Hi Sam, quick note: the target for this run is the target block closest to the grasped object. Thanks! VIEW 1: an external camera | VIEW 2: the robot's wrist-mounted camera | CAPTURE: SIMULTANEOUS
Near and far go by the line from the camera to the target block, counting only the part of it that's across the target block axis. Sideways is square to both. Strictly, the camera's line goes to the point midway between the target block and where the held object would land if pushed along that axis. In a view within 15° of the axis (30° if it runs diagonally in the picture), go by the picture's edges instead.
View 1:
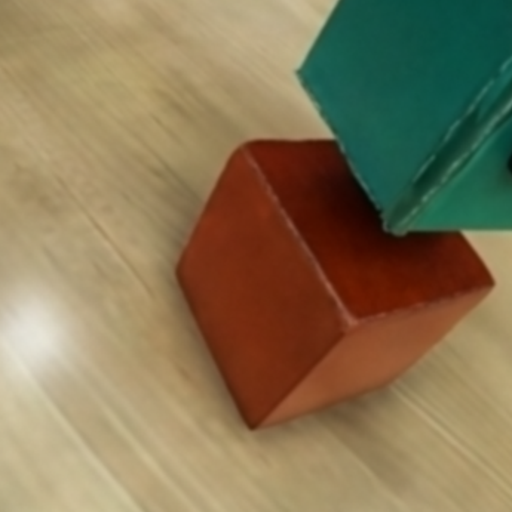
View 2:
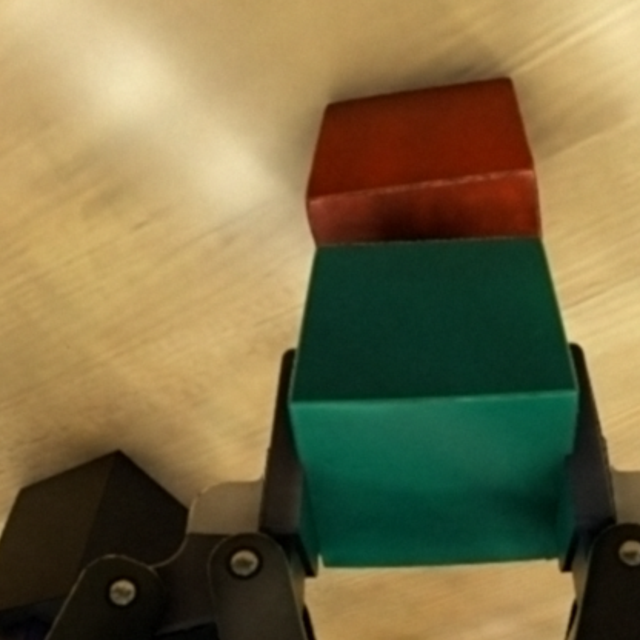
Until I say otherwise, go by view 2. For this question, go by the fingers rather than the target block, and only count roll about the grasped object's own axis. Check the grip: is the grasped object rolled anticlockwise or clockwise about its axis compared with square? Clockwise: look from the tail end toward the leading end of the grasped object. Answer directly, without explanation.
Anticlockwise

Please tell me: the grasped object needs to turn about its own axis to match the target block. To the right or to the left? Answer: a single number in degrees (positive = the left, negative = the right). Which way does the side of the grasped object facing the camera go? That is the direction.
6.3

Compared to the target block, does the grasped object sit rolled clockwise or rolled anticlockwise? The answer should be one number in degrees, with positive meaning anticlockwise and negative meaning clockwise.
-6.3

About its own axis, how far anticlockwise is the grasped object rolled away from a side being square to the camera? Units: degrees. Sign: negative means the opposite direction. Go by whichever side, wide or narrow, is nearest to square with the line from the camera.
1.1

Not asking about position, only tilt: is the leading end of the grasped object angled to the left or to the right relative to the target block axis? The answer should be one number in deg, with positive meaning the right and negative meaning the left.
-0.3

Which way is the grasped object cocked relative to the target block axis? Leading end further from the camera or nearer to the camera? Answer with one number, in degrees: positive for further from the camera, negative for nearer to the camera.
1.5
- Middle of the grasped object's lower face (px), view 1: (417, 154)
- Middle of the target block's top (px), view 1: (376, 213)
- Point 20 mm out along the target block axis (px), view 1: (423, 148)
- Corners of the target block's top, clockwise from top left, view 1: (236, 137), (391, 136), (502, 283), (351, 327)
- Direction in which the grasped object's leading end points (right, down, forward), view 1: [-0.39, 0.68, 0.62]
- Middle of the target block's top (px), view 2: (435, 279)
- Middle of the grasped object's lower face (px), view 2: (434, 330)
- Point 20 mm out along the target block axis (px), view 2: (436, 337)
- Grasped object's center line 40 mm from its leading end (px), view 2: (438, 476)
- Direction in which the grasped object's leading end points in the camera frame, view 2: [-0.03, -0.49, 0.87]
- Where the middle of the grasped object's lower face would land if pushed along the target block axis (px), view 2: (433, 278)
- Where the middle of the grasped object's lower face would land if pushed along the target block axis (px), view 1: (376, 211)

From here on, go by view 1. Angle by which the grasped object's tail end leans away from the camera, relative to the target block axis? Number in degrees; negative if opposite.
1.0
